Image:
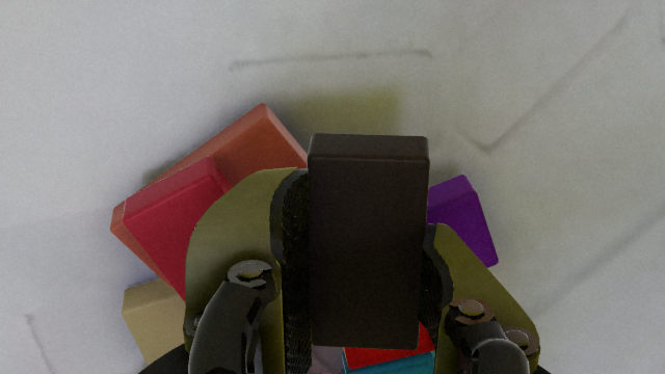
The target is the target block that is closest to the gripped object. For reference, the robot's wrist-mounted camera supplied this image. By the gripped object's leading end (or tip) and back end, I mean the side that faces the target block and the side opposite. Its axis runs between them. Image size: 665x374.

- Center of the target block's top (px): (382, 286)
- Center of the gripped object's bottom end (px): (367, 232)
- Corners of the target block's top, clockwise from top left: (315, 211), (421, 188), (441, 351), (348, 372)
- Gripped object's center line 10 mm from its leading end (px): (366, 254)
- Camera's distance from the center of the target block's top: 23.6 cm
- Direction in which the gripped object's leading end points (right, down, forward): [0.07, -0.50, 0.86]
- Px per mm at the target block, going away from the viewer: 2.7
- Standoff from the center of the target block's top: 7.6 mm
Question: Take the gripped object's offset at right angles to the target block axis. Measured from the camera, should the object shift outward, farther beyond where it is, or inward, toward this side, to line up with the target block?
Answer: Outward
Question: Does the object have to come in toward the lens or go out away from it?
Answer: out
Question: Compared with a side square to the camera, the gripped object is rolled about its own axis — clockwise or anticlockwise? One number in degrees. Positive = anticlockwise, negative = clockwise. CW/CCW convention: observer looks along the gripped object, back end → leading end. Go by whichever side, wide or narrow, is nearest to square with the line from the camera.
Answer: 1.9
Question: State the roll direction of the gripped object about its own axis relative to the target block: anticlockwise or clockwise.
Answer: Clockwise
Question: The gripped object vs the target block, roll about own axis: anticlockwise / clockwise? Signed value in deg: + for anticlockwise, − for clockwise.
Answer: -9.0
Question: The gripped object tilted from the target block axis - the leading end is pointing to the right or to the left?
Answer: Right
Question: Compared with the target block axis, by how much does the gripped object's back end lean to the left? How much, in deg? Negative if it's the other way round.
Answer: 12.3
